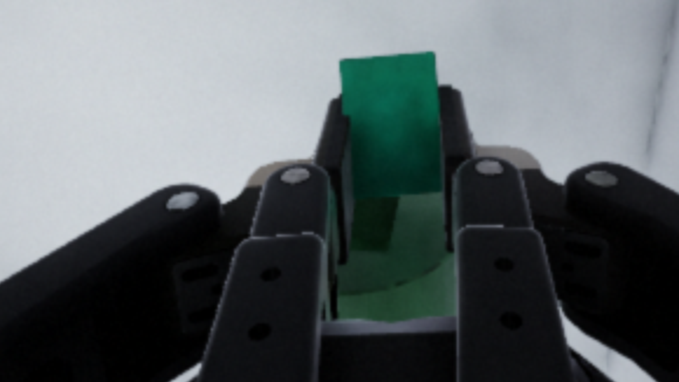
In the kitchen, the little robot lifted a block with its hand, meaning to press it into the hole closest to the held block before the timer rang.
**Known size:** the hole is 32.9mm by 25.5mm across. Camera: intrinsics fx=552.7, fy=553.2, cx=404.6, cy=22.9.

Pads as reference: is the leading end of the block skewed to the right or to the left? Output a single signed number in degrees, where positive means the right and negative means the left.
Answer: 3
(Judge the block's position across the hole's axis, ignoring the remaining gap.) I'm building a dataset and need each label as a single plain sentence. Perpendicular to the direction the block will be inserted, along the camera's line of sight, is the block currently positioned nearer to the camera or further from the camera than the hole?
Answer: It is positioned nearer to the camera.
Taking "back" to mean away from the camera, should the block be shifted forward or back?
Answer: back
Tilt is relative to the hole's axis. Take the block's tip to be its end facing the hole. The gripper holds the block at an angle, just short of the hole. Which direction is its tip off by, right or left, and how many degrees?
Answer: Right, 4 degrees
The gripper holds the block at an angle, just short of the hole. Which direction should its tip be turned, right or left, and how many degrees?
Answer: Left, 4 degrees
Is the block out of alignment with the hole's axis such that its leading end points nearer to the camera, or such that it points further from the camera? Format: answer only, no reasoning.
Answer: nearer
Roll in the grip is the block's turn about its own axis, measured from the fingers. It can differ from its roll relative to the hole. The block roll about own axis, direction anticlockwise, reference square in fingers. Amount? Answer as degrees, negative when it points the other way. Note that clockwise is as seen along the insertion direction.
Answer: -1
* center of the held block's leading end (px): (400, 182)
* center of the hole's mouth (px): (349, 211)
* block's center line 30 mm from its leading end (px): (390, 65)
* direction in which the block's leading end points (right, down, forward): [0.09, 0.99, -0.07]
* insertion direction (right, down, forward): [0.00, 0.98, 0.21]
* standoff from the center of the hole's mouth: 11.2 mm
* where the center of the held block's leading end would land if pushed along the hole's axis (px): (400, 221)
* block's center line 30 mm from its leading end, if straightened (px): (399, 70)
